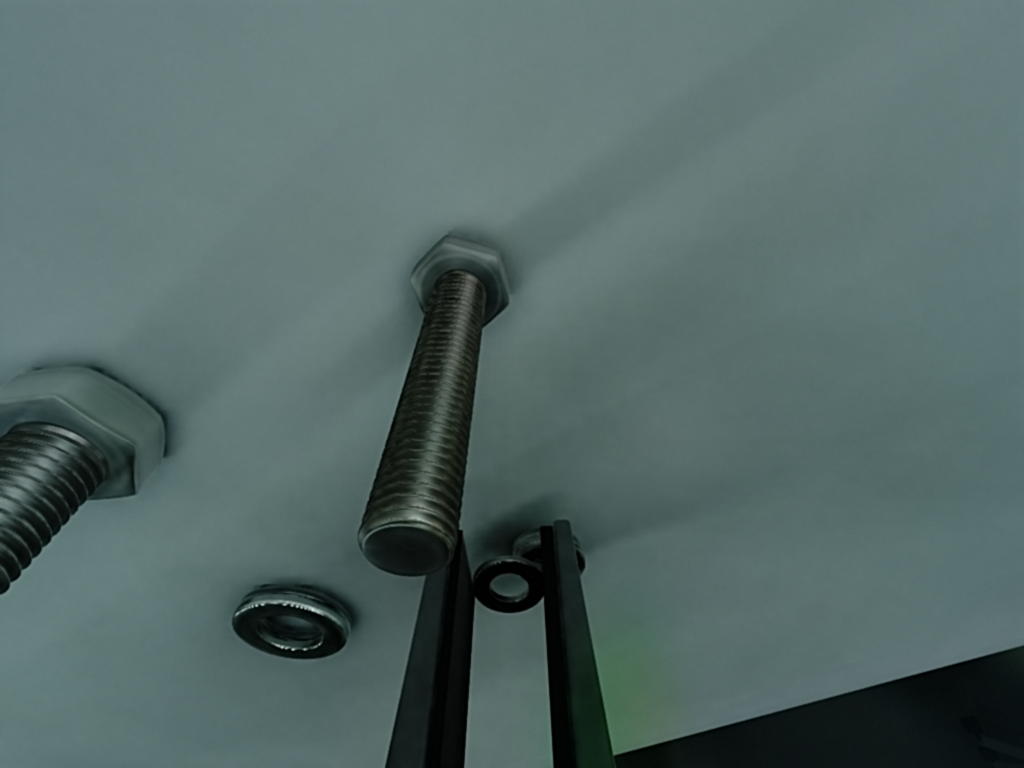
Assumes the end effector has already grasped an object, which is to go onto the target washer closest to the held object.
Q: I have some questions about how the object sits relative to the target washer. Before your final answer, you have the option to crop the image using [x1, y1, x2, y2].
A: [410, 380, 700, 670]
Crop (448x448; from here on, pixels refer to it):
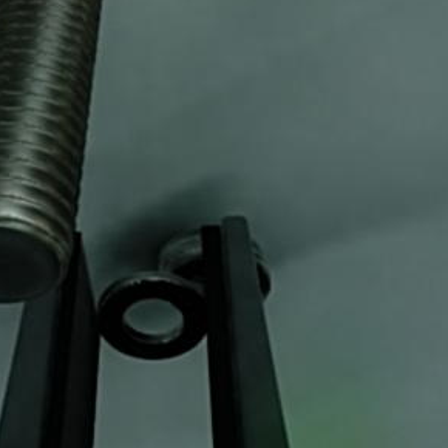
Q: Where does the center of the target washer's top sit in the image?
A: (216, 289)
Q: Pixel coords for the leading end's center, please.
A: (153, 312)
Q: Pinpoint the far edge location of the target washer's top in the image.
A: (215, 320)
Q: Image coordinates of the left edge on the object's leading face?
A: (97, 313)
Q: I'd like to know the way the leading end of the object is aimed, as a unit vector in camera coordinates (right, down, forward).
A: [0.01, -0.44, 0.90]
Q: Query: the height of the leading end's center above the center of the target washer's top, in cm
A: 0.45 cm
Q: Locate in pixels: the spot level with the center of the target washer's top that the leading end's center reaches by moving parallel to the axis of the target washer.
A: (153, 289)
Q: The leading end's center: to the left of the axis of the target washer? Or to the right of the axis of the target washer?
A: left
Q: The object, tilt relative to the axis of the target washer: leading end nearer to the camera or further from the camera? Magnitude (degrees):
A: further, 10 degrees
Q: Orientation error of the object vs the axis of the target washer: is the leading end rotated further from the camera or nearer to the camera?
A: further
